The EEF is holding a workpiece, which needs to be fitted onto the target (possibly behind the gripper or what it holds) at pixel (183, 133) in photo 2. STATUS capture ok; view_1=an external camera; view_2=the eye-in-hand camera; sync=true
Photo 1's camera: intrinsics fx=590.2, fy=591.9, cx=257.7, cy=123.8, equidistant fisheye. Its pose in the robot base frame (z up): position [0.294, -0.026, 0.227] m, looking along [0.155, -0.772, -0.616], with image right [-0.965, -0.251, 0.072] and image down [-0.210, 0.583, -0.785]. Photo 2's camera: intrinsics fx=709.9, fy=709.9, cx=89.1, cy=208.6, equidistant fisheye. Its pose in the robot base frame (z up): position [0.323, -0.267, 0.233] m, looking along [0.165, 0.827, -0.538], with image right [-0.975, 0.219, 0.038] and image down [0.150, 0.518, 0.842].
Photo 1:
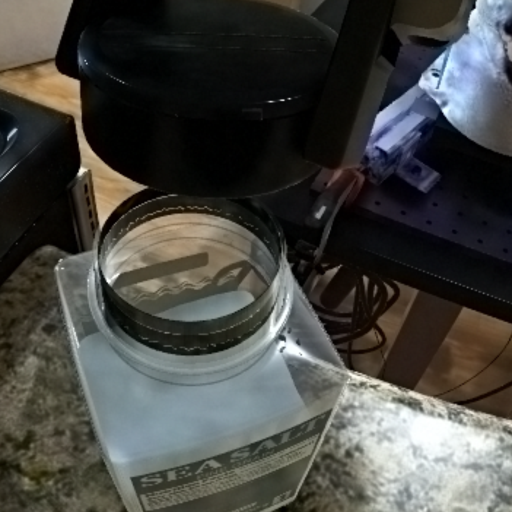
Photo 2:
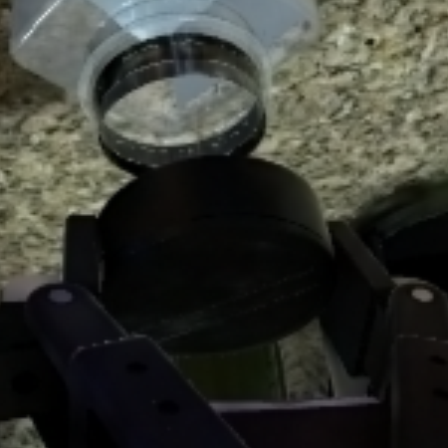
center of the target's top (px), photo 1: [189, 243]
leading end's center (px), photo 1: [210, 119]
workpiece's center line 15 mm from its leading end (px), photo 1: [214, 56]
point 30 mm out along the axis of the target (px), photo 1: [188, 152]
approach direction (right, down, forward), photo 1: [-0.07, 0.78, 0.62]
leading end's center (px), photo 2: [208, 232]
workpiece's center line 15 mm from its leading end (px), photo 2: [216, 286]
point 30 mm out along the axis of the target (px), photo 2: [196, 228]
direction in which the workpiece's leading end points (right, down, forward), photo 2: [-0.01, -0.78, 0.63]
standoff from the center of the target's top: 35.2 mm
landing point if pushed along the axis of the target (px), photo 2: [191, 117]
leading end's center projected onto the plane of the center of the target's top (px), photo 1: [207, 229]
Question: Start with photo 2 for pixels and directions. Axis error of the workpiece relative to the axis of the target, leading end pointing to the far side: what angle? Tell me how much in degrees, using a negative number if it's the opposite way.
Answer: 7
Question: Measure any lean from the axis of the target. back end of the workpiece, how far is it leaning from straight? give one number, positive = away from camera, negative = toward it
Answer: -7°
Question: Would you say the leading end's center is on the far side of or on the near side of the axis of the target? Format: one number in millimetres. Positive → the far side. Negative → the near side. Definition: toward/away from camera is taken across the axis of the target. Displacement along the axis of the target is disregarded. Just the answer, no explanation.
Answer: -6.1
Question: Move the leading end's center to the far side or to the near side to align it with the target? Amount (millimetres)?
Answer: far side, 6.1 mm
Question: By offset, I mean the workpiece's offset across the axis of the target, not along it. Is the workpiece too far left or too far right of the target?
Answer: right
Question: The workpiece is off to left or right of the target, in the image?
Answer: Right
